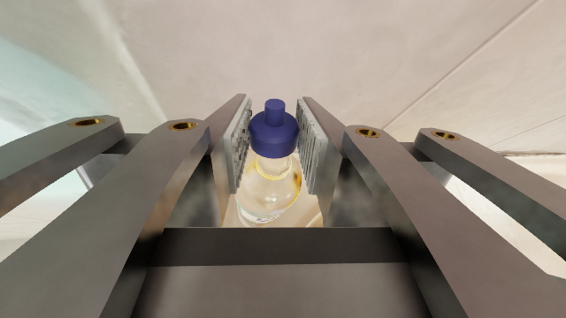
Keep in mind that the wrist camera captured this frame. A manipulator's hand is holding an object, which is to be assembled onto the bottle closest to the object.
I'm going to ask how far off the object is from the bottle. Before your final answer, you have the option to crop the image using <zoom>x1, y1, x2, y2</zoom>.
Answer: <zoom>200, 80, 300, 180</zoom>
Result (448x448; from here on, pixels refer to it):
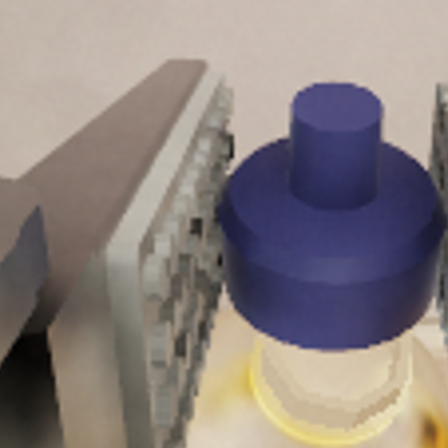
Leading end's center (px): (331, 272)
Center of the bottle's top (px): (341, 341)
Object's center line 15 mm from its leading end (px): (335, 165)
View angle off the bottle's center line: 27.1 degrees
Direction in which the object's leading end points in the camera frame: [-0.06, 0.67, 0.74]
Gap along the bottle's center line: 11.5 mm
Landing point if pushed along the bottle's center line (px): (319, 317)

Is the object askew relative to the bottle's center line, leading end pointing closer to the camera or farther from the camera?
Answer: Closer

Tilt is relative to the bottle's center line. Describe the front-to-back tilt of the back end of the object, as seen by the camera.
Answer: Leaning away from the camera

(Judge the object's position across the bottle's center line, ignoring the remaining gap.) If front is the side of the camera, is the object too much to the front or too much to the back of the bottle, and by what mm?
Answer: Too much to the back, 2.3 mm.

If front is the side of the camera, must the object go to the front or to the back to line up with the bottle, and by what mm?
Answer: To the front, 2.3 mm.

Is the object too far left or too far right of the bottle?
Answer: left

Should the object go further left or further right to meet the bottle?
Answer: right

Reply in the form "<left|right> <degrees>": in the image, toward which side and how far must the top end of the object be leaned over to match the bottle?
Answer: right 10.0

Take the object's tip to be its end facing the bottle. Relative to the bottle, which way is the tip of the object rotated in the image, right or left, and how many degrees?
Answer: Right, 10.0 degrees
